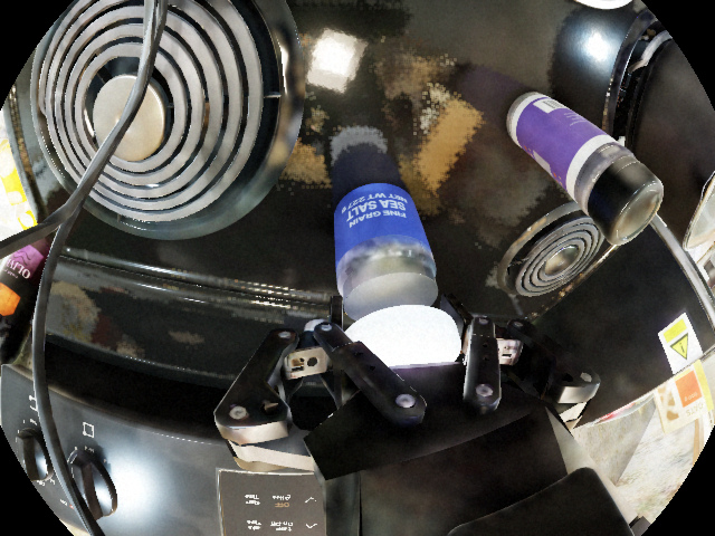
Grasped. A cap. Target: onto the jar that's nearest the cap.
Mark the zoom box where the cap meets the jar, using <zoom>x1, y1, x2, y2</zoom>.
<zoom>240, 220, 450, 430</zoom>
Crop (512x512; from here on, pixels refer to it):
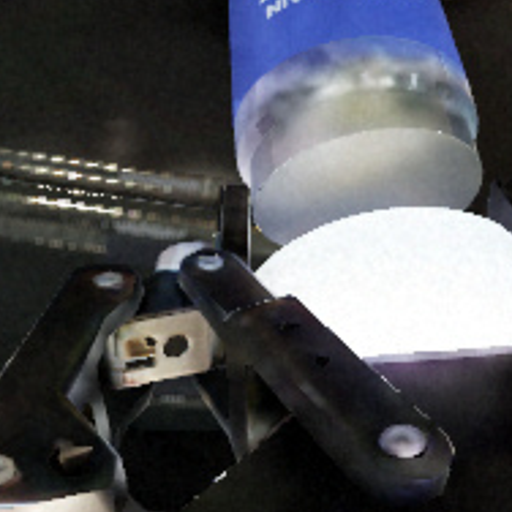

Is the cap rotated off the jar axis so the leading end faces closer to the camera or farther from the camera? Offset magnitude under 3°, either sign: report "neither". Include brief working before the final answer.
If it were straight, the cap would be seen about 69° from end-on
It's seen about 57° from end-on
Its tail end leans 69 - 57 = 12° closer to the camera, so its leading end points farther from the camera
=> farther

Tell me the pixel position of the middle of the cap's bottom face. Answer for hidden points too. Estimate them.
(387, 303)

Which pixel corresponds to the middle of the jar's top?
(370, 202)

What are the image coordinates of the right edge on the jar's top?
(484, 178)

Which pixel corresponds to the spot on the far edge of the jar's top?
(380, 253)

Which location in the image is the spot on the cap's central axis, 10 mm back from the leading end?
(394, 340)

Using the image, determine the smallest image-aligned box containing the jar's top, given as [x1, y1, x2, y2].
[253, 129, 482, 257]

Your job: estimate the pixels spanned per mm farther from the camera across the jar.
2.0

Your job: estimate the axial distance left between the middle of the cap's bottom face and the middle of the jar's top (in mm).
27.0 mm

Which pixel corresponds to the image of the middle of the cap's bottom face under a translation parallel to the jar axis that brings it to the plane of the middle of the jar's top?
(367, 203)
